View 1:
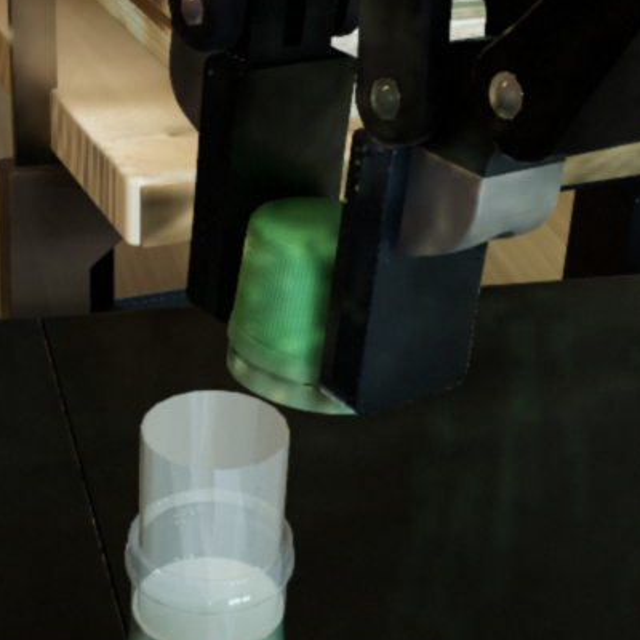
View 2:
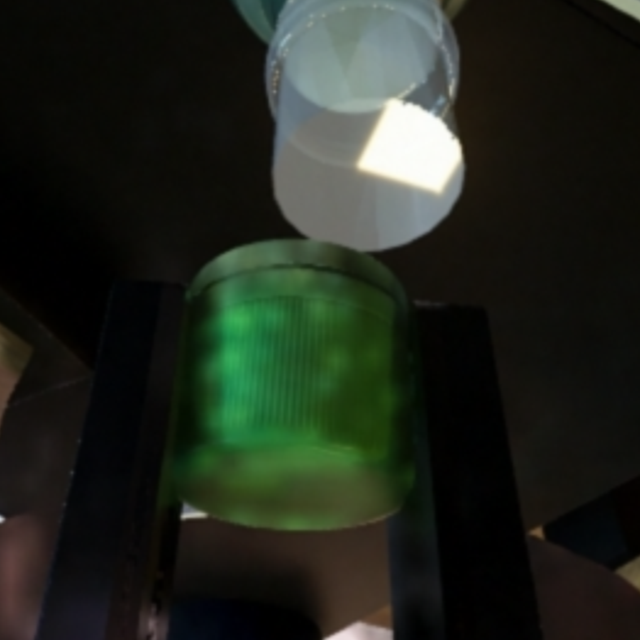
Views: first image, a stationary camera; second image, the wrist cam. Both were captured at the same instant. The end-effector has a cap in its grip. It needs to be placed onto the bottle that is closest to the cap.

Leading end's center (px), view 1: [314, 374]
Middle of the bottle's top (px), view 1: [215, 427]
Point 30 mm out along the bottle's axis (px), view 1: [222, 238]
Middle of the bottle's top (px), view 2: [367, 183]
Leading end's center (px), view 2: [296, 306]
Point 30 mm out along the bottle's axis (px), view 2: [382, 407]
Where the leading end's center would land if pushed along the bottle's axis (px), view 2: [298, 258]
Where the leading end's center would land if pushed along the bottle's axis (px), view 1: [310, 422]
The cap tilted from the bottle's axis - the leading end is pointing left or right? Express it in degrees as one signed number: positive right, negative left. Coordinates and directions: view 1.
-6
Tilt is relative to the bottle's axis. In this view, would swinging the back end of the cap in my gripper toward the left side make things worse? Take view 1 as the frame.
No
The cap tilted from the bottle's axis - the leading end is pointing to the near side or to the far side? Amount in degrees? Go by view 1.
Near side, 5°
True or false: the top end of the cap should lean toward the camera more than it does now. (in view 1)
True
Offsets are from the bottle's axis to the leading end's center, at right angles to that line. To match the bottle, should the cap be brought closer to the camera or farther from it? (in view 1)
Closer
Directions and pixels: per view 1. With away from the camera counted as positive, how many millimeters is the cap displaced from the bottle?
2.6 mm
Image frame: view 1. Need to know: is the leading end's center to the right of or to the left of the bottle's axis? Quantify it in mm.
Right, 13.5 mm
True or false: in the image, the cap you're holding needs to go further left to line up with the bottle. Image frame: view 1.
True
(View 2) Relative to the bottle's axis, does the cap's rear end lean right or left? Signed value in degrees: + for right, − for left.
-1
